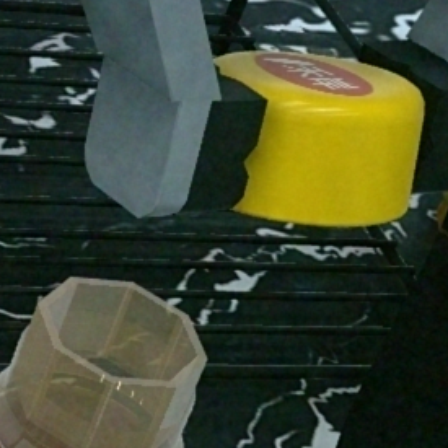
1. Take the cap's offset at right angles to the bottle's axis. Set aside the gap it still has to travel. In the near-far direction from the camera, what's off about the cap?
It's too far from the camera.
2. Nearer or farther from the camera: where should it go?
nearer
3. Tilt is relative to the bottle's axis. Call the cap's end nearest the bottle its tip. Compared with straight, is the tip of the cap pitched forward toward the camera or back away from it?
The tip is pitched forward toward the camera.
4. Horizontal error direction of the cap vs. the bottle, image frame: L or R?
R
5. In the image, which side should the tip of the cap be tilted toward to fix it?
Left
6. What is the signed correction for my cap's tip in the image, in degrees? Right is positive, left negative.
-14°
